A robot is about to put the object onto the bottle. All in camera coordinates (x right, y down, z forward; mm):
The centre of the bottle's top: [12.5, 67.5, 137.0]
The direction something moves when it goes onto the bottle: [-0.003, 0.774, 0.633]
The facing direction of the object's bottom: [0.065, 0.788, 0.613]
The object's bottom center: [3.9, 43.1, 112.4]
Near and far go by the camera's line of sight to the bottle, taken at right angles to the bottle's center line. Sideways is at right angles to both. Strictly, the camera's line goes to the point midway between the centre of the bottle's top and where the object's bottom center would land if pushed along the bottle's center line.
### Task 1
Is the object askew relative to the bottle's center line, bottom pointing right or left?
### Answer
Right

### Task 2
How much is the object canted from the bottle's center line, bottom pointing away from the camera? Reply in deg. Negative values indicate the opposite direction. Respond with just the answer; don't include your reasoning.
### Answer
-1

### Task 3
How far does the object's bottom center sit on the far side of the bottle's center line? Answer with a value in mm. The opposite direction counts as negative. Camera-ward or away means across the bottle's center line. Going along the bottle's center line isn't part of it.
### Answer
-4.7

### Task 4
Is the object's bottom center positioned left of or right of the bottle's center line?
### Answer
Left
